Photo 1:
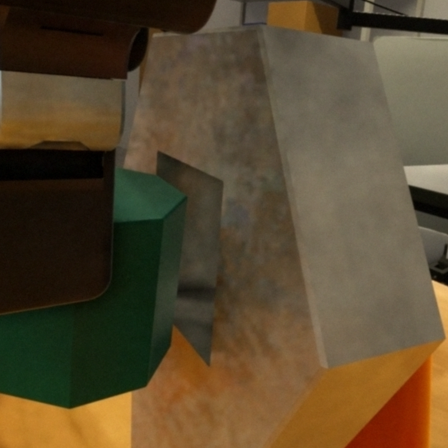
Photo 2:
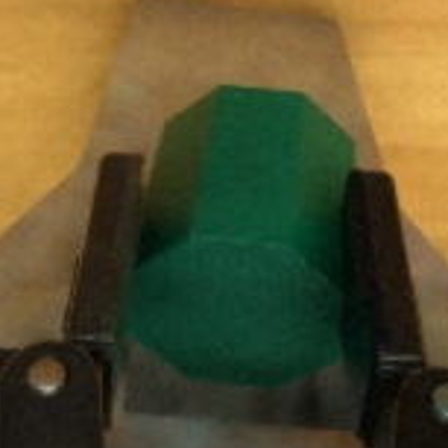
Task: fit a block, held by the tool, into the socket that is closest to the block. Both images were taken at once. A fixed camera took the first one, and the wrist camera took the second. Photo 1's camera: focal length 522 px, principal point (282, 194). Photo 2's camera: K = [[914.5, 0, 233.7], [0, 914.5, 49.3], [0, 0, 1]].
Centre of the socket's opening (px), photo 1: (180, 248)
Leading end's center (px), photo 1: (164, 260)
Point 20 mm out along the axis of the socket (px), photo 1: (94, 255)
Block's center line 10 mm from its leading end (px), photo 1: (123, 267)
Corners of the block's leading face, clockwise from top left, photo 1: (154, 172), (191, 197), (173, 350), (141, 312)
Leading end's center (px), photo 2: (242, 298)
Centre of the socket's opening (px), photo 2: (238, 323)
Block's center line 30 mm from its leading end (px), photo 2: (248, 187)
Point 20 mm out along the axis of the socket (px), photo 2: (255, 255)
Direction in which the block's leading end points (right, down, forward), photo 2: [-0.03, 0.80, 0.59]
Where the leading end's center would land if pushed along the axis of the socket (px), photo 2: (239, 311)
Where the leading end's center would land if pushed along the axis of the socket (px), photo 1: (179, 259)

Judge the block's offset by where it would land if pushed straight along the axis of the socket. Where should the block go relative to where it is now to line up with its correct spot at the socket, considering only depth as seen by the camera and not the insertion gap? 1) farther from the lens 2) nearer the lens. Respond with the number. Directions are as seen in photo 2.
2

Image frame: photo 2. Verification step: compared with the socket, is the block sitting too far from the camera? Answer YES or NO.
YES

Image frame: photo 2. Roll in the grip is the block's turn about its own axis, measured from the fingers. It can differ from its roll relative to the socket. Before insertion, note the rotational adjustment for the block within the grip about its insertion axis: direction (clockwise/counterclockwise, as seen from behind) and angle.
Counterclockwise, 6°

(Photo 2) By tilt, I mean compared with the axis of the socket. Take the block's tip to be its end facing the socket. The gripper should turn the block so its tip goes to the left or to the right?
So the tip goes to the left.

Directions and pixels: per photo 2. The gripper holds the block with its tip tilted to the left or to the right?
The tip is tilted to the right.

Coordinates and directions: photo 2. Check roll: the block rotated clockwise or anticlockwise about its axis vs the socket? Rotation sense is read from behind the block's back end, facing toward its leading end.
Clockwise

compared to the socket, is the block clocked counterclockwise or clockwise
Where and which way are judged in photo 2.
clockwise
